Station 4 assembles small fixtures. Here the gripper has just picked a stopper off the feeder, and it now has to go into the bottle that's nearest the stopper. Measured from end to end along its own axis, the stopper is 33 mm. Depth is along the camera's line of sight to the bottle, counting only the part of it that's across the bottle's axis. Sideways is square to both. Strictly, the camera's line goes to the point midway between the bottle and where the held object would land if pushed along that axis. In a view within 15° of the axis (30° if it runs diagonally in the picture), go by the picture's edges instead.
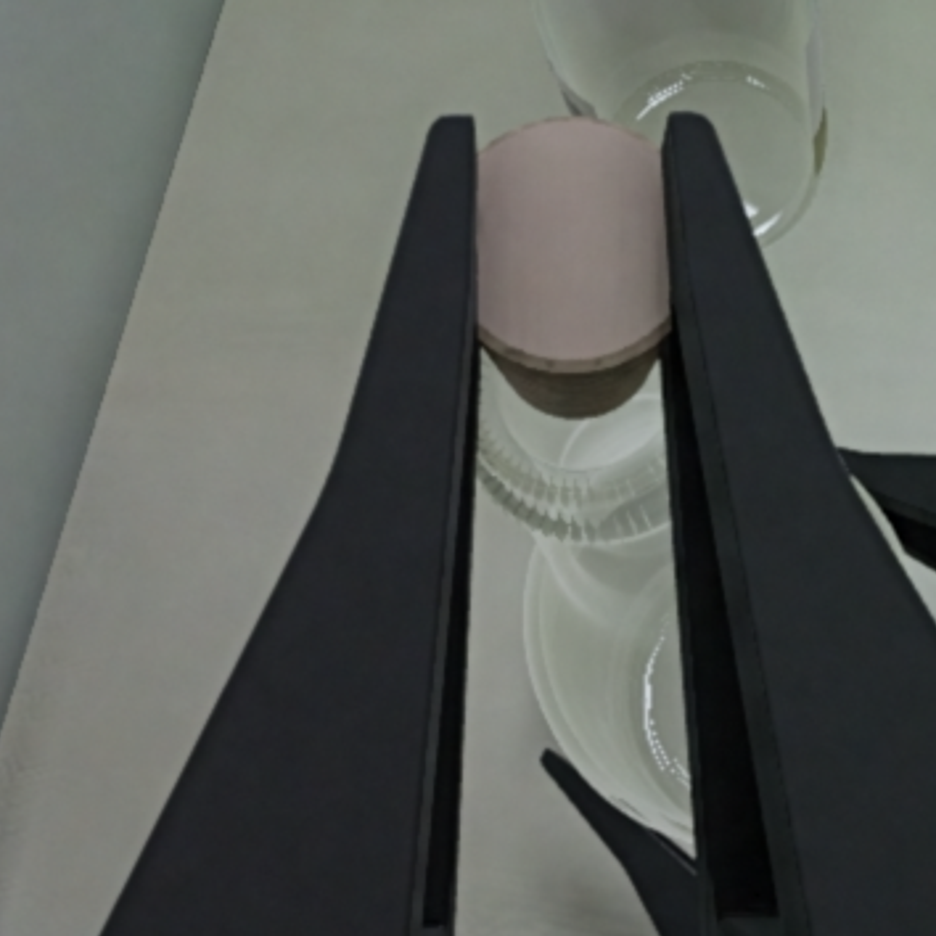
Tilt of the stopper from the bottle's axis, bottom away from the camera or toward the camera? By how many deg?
away, 8 deg
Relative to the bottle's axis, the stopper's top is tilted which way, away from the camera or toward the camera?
toward
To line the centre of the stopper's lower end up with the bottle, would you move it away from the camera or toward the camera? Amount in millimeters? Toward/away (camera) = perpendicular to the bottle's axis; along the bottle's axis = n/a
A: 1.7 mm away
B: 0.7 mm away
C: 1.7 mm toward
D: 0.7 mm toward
C
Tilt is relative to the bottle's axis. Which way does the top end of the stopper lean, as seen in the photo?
Right
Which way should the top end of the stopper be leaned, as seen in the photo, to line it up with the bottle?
Left
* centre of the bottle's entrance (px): x=580, y=365
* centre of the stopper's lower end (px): x=576, y=341
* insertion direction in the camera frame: [0.17, 0.48, 0.86]
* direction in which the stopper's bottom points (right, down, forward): [0.01, 0.42, 0.91]
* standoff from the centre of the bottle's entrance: 2.2 mm
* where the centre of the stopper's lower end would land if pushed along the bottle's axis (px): x=580, y=348
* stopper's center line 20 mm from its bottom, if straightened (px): x=539, y=269
